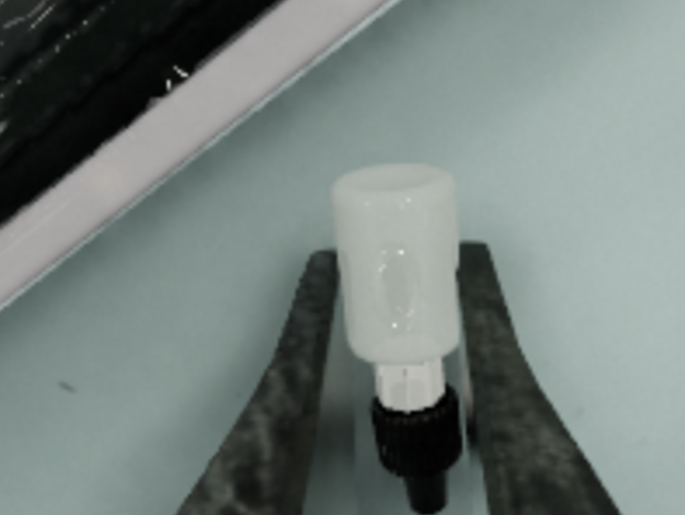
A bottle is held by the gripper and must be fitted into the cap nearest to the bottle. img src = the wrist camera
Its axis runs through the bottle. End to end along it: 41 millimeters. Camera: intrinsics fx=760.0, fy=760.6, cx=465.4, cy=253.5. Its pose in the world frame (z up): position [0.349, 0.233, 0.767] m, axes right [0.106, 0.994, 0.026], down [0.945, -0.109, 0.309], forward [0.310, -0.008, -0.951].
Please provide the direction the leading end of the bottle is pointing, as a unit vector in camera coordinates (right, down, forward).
[0.05, 0.93, 0.37]
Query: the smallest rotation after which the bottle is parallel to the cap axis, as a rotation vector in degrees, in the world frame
[0, -4, 3]
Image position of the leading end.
[410, 393]
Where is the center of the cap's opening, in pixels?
[413, 397]
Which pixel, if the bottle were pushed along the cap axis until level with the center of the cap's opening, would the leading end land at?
[411, 398]
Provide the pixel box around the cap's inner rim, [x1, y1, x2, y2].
[376, 380, 450, 417]
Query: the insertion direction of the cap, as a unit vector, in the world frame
[1.00, 0.00, 0.00]
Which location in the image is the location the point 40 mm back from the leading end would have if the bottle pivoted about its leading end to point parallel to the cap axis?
[379, 180]
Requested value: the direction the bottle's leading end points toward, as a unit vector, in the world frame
[1.00, -0.06, -0.06]
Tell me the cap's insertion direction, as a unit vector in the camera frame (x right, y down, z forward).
[0.11, 0.95, 0.31]
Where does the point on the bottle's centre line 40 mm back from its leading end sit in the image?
[392, 182]
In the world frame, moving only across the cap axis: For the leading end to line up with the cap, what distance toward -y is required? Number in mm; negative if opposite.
-0.4
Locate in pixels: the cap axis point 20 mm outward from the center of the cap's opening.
[398, 296]
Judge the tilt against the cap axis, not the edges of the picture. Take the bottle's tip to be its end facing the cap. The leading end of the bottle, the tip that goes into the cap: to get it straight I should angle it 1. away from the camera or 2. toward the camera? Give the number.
2
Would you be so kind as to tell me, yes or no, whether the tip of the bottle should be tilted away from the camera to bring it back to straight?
No
